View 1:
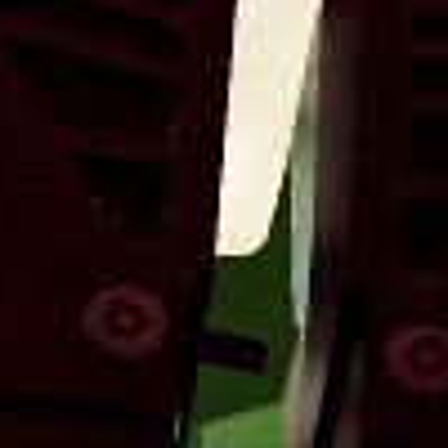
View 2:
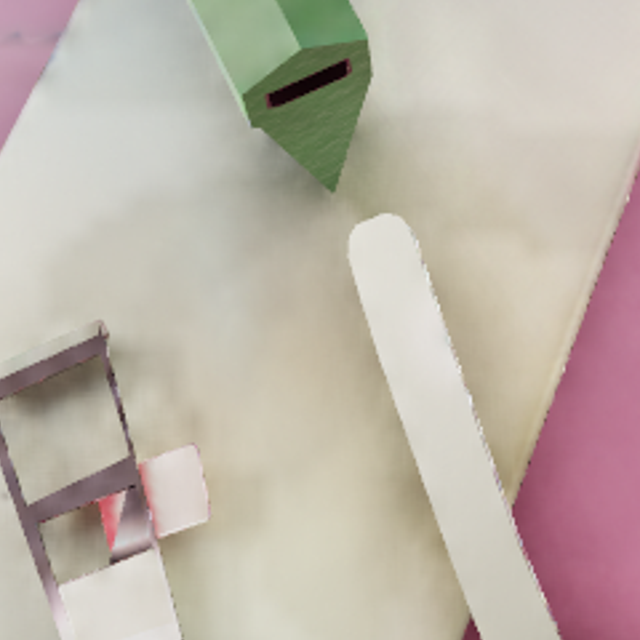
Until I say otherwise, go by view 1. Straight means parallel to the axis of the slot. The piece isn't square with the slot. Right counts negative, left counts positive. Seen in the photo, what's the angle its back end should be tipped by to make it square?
8.1°
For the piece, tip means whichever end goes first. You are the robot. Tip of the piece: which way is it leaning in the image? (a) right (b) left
b
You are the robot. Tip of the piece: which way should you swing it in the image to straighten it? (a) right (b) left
a
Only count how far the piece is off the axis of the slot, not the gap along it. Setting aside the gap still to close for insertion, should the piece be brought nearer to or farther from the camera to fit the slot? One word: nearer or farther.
nearer
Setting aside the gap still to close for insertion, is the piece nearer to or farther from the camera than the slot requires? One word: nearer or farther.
farther
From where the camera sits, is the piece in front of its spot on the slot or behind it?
behind
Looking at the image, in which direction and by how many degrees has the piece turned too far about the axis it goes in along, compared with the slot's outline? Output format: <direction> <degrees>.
counterclockwise 15.4
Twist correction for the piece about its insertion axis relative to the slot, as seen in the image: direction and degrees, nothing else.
clockwise 15.4°
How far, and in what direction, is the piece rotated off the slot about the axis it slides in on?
15.4 degrees counterclockwise
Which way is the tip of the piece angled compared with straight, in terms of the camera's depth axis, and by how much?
Toward the camera, 4.0°
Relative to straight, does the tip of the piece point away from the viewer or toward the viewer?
toward
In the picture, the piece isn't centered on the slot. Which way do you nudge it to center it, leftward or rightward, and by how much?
Leftward, 1 mm
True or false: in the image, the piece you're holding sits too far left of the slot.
False
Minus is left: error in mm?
1 mm
